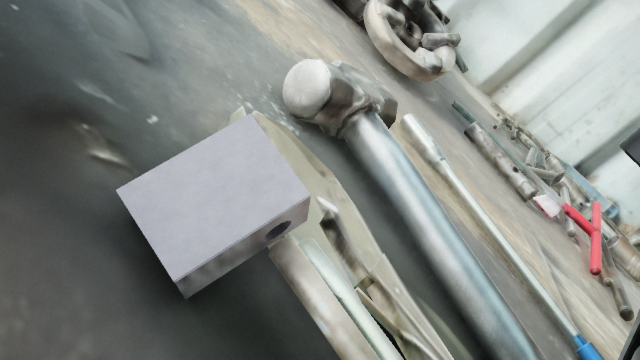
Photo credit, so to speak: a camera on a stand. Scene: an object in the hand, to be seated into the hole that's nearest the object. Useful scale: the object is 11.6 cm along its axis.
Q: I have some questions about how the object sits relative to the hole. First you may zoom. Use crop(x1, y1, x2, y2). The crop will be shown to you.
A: crop(200, 190, 360, 350)
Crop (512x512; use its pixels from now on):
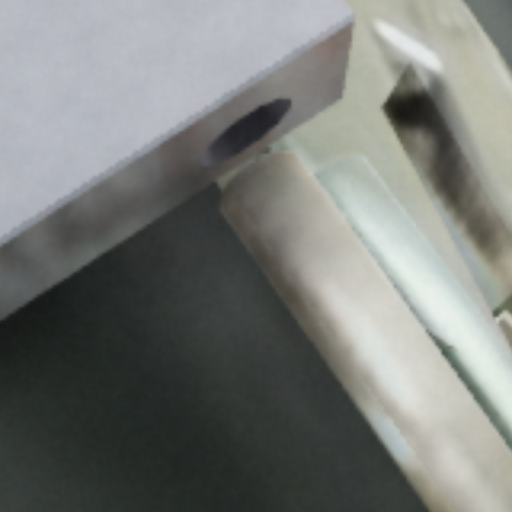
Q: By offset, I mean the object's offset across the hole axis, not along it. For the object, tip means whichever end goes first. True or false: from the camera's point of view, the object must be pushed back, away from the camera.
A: False
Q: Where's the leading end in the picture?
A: (252, 171)
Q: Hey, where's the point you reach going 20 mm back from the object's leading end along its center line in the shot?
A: (361, 326)
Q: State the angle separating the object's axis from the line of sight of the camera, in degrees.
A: 76
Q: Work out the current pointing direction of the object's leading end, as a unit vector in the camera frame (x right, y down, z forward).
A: [-0.58, -0.77, 0.28]
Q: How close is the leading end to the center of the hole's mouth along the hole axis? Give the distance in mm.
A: 1.9 mm
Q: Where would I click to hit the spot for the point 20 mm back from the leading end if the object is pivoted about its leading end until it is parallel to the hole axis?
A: (361, 325)
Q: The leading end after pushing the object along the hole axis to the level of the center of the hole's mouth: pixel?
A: (242, 157)
